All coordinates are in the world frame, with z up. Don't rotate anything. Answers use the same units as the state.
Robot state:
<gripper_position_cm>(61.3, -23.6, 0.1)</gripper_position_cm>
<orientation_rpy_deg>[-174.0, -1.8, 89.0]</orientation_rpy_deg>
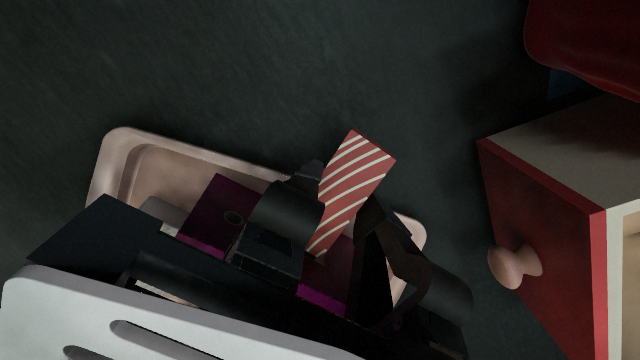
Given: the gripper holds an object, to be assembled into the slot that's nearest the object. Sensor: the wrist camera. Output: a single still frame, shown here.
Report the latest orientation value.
[-174.0, -1.8, 89.0]
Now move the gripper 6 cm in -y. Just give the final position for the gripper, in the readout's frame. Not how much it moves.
(61.3, -29.6, 0.1)
